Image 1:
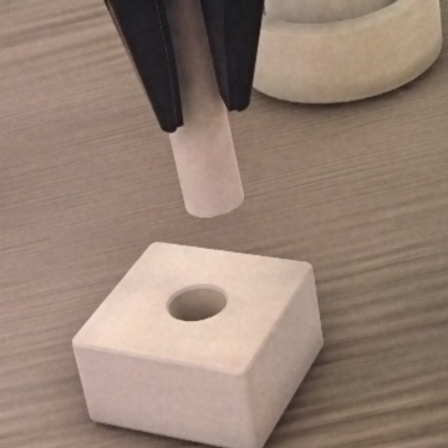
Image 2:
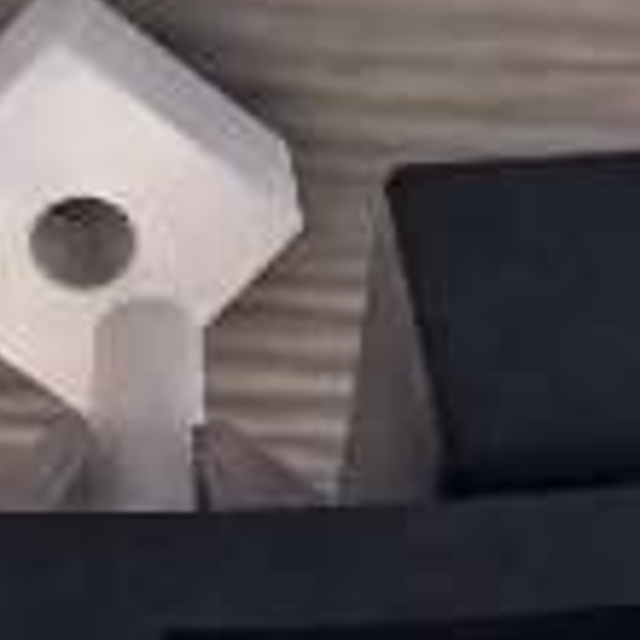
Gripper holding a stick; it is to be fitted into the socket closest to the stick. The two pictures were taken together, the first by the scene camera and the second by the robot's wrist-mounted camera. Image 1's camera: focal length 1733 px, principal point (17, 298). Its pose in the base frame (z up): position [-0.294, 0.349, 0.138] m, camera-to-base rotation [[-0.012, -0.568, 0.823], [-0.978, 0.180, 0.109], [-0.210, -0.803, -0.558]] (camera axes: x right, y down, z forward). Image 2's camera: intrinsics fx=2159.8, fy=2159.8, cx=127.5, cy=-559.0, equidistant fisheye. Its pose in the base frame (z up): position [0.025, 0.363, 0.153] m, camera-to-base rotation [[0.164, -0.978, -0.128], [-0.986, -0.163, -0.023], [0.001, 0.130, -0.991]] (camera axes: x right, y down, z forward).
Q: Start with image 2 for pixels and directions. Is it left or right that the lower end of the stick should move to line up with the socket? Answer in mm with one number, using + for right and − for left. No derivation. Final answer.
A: -5.5
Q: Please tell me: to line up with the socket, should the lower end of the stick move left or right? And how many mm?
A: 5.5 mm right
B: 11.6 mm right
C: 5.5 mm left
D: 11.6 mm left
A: C
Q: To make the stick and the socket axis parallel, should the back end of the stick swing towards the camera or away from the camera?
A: away
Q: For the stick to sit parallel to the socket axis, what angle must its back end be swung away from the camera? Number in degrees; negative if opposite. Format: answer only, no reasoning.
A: 6
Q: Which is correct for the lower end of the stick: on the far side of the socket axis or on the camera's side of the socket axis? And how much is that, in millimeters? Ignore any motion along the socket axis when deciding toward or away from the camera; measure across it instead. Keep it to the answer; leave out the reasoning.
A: far side, 0.2 mm
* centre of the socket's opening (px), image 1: (196, 300)
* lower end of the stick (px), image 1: (215, 204)
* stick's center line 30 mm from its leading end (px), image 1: (175, 21)
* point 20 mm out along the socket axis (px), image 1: (176, 194)
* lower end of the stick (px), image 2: (147, 342)
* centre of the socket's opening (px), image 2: (83, 245)
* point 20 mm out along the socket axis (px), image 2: (79, 360)
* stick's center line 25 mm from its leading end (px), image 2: (144, 483)
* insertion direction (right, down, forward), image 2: [0.00, -0.13, 0.99]
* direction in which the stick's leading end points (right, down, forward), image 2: [0.02, -0.02, 1.00]
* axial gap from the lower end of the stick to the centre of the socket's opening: 16.6 mm
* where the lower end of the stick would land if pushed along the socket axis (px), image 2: (145, 248)
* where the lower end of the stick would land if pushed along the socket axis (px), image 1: (230, 292)
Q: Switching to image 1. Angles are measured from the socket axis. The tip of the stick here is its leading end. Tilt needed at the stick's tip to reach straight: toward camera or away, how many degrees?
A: Away, 6°
